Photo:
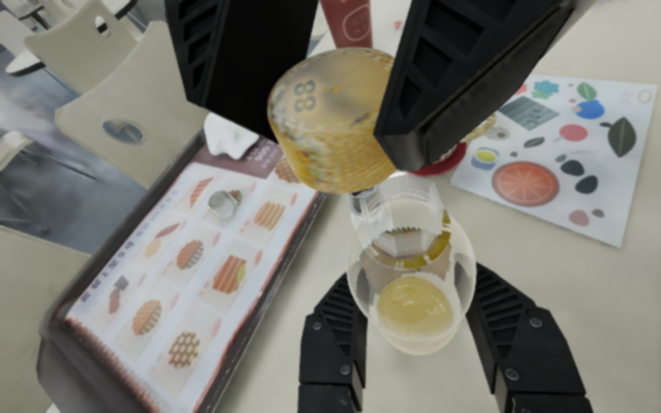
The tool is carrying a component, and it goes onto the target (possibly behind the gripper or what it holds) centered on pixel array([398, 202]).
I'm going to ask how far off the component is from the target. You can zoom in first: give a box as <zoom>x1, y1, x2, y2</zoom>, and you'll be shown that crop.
<zoom>250, 40, 480, 270</zoom>
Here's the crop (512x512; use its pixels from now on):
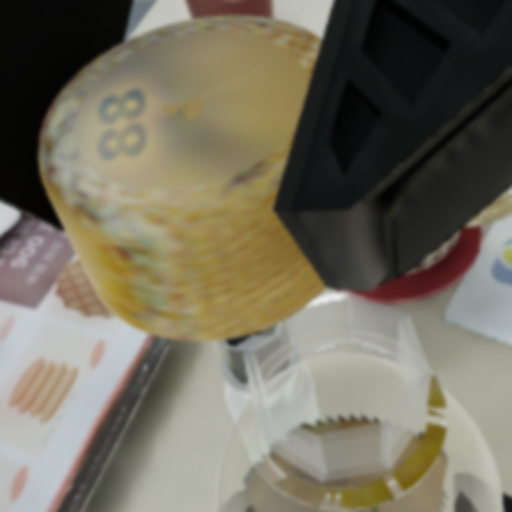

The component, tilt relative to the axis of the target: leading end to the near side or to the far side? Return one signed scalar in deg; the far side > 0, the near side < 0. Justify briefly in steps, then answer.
Leading end at x=214, y=231
10 mm back along its center line: x=199, y=162
If it were straight, that would be at x=192, y=161
The difference has a component of 2.7 px to the near side
At about 6.32 px/mm, that's 2.7 / 6.32 = 0.4 mm
Its back end leans asin(0.4 / 10) = 2° that way, so its leading end points to the far side
Answer: 2

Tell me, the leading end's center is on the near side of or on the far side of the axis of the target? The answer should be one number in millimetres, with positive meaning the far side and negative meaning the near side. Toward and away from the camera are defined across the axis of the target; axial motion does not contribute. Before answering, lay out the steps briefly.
Leading end at x=214, y=231, target at x=331, y=361
Gap along the axis ≈ 23.7 mm
Pushed straight on, it lands at x=250, y=345
Its miss has a component of 33.0 px to the far side
Scale that way ≈ 5.81 px/mm
Offset = 33.0 / 5.81 = 5.7 mm
Answer: 5.7

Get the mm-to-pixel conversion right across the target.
7.4
